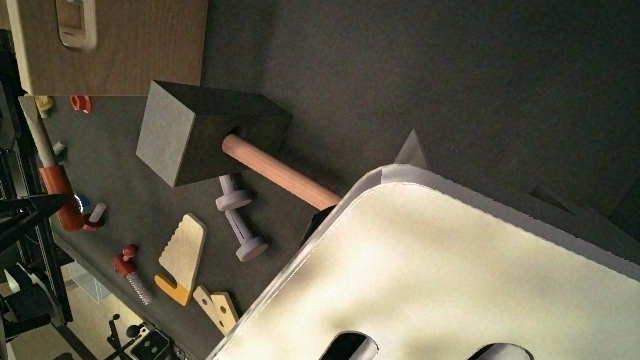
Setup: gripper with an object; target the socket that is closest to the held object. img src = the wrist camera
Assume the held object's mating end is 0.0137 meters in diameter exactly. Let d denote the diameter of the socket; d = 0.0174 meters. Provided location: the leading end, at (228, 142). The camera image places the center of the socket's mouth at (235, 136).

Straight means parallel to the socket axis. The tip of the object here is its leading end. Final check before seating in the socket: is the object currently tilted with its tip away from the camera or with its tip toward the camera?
It is tilted with its tip 4° toward the camera.
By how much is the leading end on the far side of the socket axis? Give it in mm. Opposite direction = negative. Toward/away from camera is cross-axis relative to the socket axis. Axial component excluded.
-6.7
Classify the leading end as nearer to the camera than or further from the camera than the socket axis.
Nearer
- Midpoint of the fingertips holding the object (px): (363, 215)
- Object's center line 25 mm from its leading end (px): (259, 160)
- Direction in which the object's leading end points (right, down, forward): [-0.85, -0.49, 0.18]
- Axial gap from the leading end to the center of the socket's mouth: 3.0 mm
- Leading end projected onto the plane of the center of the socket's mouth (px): (225, 139)
